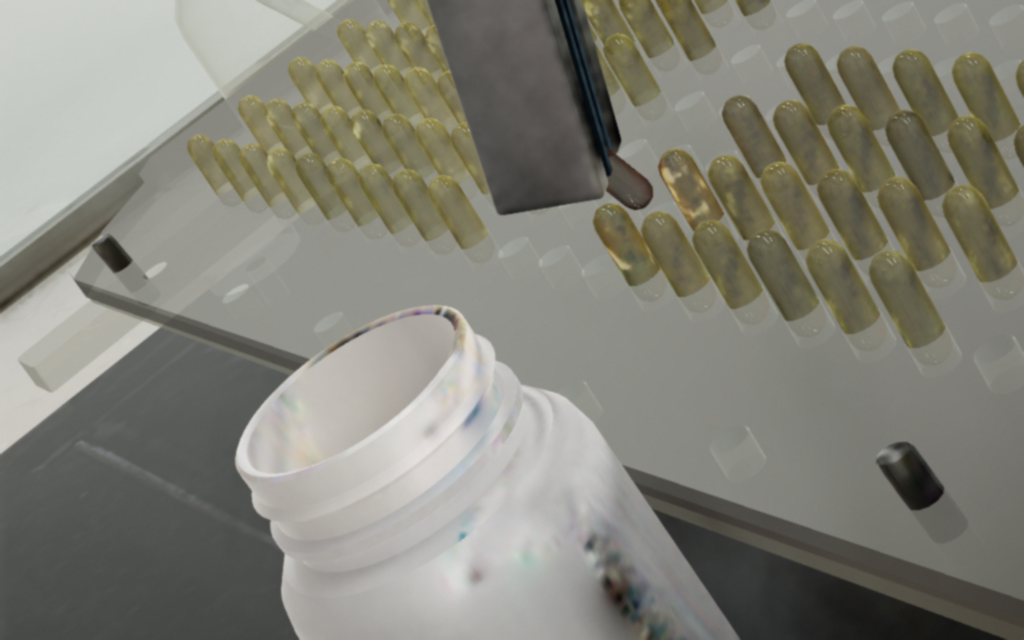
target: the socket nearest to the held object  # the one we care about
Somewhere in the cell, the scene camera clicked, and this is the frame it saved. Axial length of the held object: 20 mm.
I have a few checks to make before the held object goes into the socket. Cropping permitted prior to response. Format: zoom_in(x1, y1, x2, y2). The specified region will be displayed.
zoom_in(540, 120, 680, 260)
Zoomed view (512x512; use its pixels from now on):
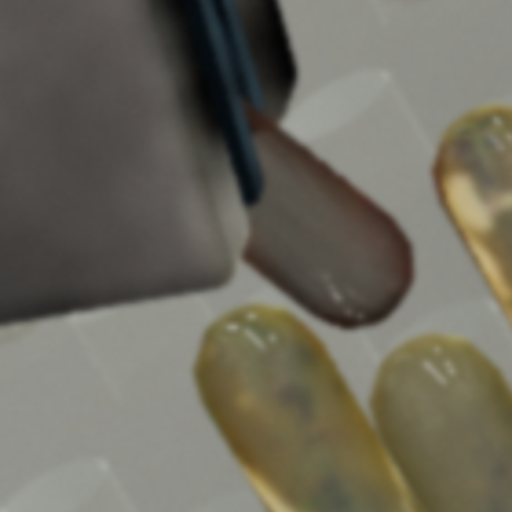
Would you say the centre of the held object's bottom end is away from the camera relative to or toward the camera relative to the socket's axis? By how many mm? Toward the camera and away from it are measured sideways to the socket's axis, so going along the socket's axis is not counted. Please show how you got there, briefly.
Bottom at [399, 304], socket at [438, 337]
Gap along the axis ≈ 3.5 mm
Pushed straight in, it lands at [434, 362]
Its miss has a component of 19.2 px toward the camera
Scale that way ≈ 7.89 px/mm
Offset = 19.2 / 7.89 = 2.4 mm
Answer: toward, 2.4 mm
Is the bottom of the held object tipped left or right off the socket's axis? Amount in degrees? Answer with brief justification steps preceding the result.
Bottom at [399, 304]
10 mm back along its center line: [240, 177]
If it were straight, that would be at [299, 136]
The difference has a component of 72.3 px left
At about 21.12 px/mm, that's 72.3 / 21.12 = 3.4 mm
Its back end leans asin(3.4 / 10) = 20° that way, so its bottom points right
Answer: right, 20°
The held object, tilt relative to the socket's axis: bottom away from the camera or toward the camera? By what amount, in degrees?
toward, 8°
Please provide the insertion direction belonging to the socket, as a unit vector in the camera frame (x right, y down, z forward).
[0.49, 0.78, 0.38]
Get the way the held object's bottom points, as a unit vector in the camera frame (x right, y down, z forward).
[0.77, 0.60, 0.22]
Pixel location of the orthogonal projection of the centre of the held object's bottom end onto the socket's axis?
[404, 280]
